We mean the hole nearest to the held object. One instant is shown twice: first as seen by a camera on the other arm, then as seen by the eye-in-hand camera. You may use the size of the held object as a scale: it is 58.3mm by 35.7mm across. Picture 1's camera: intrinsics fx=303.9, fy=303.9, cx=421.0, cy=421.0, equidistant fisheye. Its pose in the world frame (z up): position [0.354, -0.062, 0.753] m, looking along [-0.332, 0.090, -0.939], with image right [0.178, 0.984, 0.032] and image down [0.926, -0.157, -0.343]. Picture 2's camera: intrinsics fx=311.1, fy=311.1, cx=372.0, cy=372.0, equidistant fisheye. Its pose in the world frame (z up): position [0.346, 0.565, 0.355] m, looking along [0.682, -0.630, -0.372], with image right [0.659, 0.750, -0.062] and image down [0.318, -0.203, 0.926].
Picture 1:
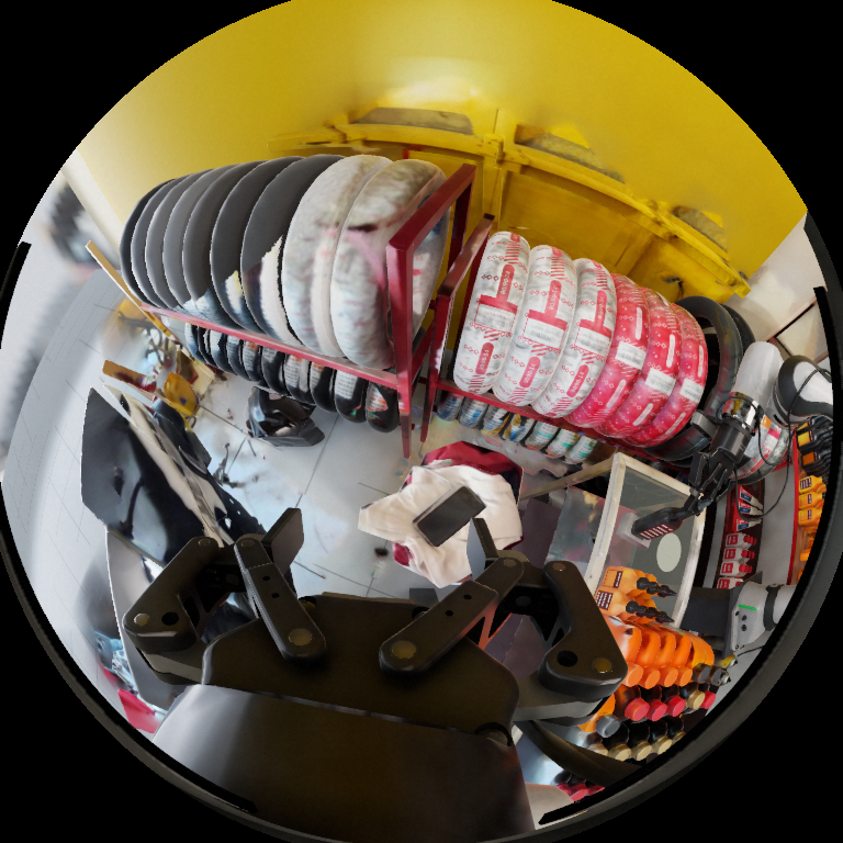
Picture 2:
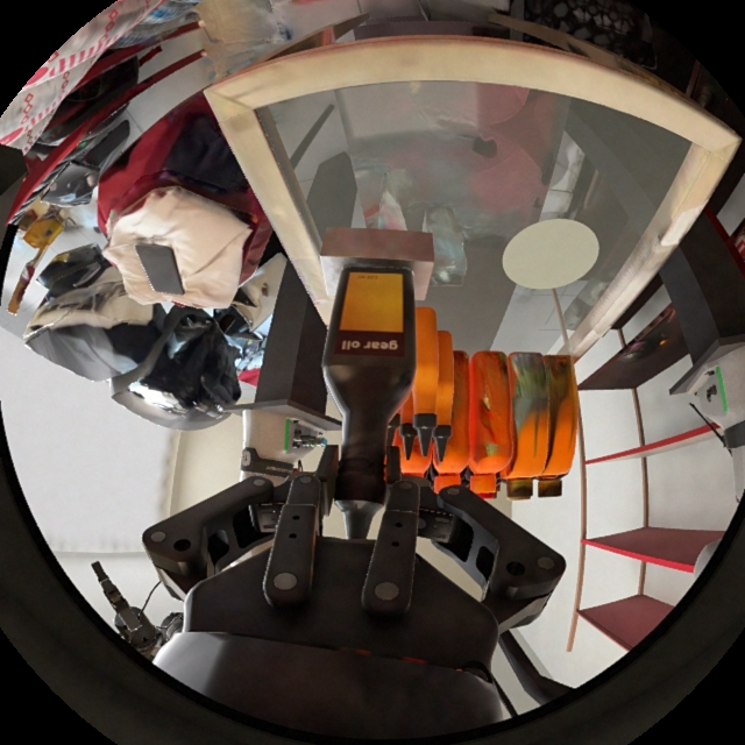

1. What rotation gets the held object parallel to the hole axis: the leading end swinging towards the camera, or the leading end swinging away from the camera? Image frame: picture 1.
away
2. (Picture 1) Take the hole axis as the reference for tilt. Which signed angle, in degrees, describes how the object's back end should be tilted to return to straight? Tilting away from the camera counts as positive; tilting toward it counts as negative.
-6°
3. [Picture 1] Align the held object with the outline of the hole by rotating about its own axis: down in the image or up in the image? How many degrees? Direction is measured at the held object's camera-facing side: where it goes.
up, 2 degrees
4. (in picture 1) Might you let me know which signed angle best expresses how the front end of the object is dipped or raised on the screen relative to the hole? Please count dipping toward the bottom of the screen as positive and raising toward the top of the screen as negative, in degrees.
+11°
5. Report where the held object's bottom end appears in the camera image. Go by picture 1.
(641, 530)
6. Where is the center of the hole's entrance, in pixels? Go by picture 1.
(640, 530)
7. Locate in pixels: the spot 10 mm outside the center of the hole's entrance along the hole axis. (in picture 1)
(643, 530)
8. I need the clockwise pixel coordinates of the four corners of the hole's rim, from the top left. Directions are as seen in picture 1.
(634, 518), (650, 528), (646, 542), (629, 532)
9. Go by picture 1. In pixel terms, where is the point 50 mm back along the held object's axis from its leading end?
(657, 524)
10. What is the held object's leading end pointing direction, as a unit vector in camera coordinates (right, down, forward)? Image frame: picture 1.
[-0.14, 0.51, 0.85]
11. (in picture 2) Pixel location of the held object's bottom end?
(376, 282)
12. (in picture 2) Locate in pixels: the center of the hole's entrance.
(376, 279)
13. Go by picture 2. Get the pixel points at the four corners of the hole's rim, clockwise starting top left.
(339, 262), (415, 267), (410, 294), (342, 290)
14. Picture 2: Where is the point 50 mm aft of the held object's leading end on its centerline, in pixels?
(373, 326)
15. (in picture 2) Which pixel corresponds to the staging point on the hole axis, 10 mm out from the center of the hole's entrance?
(376, 288)
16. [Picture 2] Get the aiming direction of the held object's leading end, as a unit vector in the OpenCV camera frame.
[0.06, -0.82, 0.57]
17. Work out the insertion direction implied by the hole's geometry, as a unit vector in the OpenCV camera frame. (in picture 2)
[0.06, -0.93, 0.37]
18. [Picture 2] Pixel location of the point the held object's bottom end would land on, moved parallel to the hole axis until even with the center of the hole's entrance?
(377, 278)
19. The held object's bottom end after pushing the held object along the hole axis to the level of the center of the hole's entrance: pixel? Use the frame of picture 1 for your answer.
(640, 530)
